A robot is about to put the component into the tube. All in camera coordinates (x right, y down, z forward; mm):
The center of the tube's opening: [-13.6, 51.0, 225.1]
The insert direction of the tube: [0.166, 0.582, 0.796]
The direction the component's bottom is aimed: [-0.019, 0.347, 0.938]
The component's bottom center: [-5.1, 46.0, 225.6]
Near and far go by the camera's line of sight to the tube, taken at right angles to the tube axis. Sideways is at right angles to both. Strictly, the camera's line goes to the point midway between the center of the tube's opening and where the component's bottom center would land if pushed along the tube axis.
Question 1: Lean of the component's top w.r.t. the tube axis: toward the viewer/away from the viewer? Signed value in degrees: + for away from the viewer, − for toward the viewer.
-19

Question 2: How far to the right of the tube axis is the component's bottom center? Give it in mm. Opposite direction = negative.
9.8

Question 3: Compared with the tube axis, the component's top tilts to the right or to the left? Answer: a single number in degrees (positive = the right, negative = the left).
3
